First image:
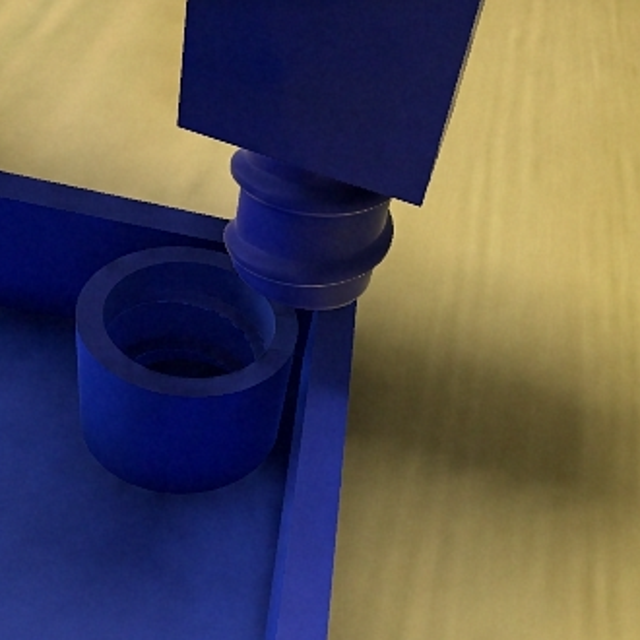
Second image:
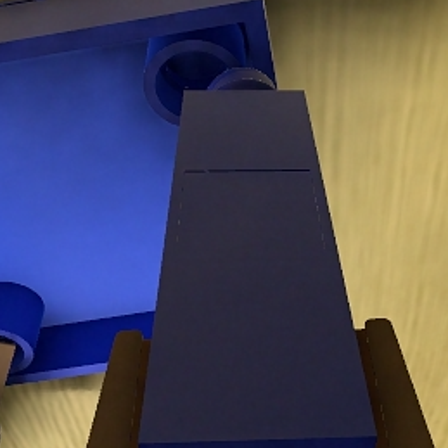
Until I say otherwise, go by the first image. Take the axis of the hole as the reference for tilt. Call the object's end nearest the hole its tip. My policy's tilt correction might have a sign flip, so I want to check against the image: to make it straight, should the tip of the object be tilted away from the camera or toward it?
The tip should be tilted away from the camera.
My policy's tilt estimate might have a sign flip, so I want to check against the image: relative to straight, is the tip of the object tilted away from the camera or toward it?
The tip is tilted toward the camera.
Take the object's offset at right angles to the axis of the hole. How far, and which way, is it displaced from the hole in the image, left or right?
14 mm right
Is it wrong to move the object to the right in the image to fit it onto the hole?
Yes
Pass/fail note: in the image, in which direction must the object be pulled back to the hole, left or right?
Left
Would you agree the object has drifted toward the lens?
No
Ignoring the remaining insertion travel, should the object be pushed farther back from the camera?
No.
